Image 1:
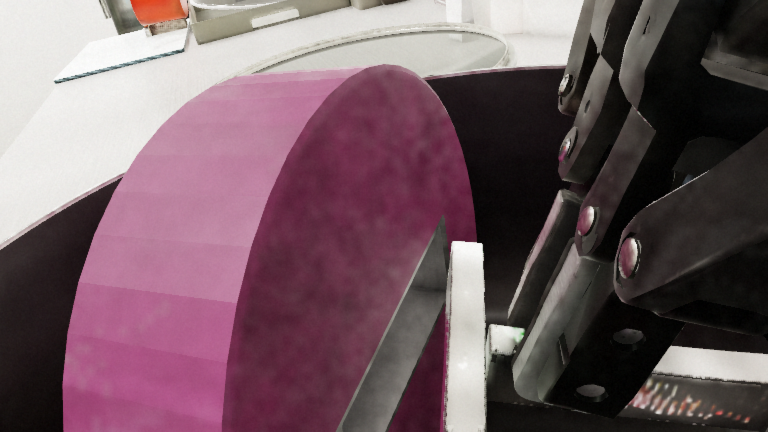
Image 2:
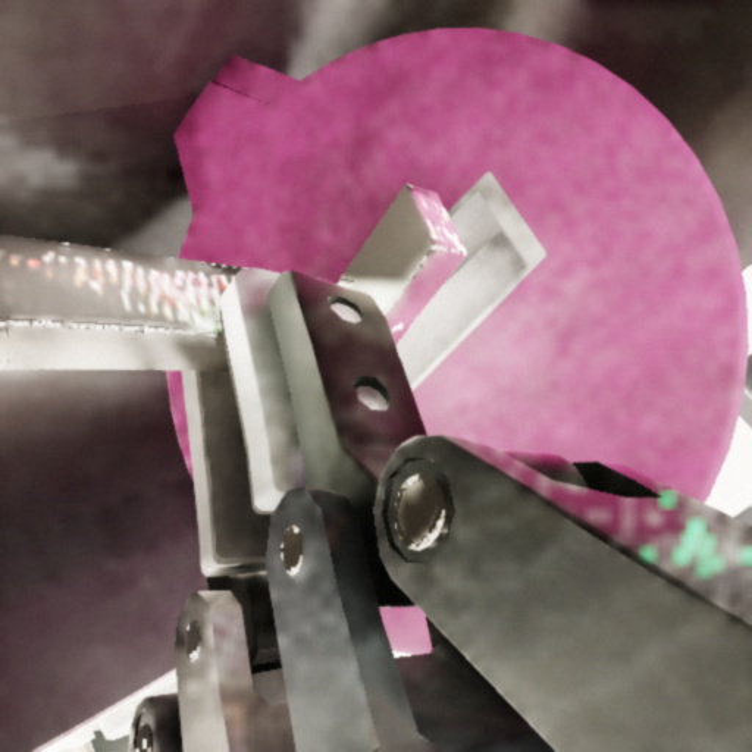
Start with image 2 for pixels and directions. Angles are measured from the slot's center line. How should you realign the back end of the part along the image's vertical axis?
Tilt it up

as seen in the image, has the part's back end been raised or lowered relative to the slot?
it's been lowered.

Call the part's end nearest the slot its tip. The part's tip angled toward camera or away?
toward
